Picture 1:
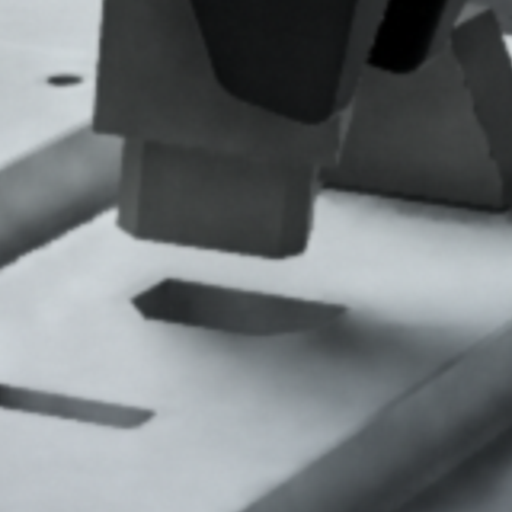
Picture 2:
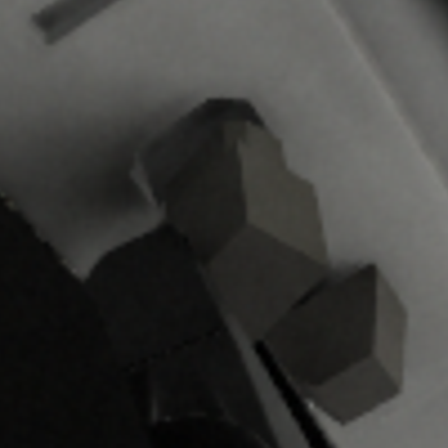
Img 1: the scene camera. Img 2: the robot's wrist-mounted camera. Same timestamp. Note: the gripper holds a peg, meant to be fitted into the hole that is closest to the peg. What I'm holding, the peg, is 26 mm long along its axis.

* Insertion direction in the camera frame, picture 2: [-0.18, -0.58, 0.79]
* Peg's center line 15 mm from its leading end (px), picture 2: (226, 243)
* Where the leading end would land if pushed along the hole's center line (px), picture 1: (216, 304)
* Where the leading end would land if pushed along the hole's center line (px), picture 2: (206, 141)
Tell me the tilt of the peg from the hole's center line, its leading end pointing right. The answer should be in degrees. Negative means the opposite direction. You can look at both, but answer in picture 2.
+9
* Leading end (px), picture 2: (217, 169)
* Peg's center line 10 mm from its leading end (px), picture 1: (223, 125)
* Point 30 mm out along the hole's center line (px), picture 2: (246, 280)
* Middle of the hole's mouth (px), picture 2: (194, 146)
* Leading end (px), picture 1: (213, 231)
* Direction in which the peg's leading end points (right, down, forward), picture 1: [-0.13, 0.87, 0.47]
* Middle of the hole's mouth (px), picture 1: (230, 308)
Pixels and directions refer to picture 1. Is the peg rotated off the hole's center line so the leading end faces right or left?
Left
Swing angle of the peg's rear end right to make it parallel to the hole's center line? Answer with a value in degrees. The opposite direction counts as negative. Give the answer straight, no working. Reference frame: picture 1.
-7
